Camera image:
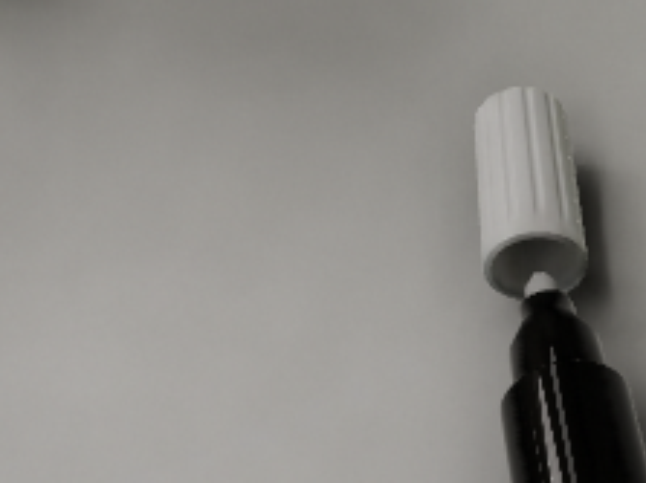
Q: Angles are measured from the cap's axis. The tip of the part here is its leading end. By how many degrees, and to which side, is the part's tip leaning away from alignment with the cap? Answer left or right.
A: 4 degrees, left

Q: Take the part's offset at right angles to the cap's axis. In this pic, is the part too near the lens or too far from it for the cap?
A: Too near

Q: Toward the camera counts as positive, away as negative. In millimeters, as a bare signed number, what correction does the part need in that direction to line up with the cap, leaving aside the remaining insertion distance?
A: -3

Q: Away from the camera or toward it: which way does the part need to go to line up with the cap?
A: away

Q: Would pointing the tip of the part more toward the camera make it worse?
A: No
